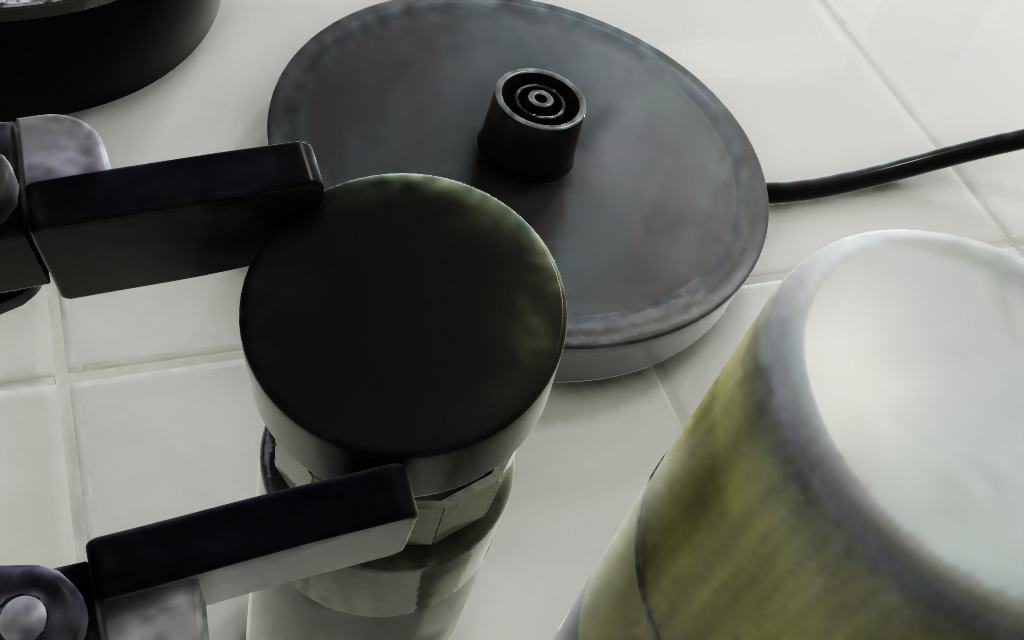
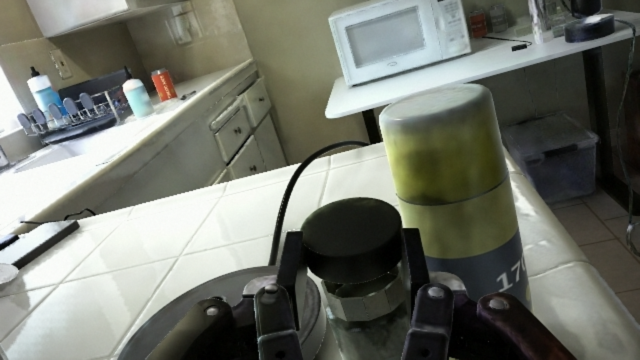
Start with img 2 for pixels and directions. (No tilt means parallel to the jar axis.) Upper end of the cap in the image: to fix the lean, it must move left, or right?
left
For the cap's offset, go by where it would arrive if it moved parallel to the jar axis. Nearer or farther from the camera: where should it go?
farther
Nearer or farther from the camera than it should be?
nearer
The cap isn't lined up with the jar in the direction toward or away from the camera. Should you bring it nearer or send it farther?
Farther
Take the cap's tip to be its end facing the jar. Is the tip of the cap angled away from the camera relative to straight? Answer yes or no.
yes
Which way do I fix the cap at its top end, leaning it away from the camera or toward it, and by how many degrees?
Away from the camera, 9°
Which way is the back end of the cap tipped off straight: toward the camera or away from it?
The back end is tipped toward the camera.
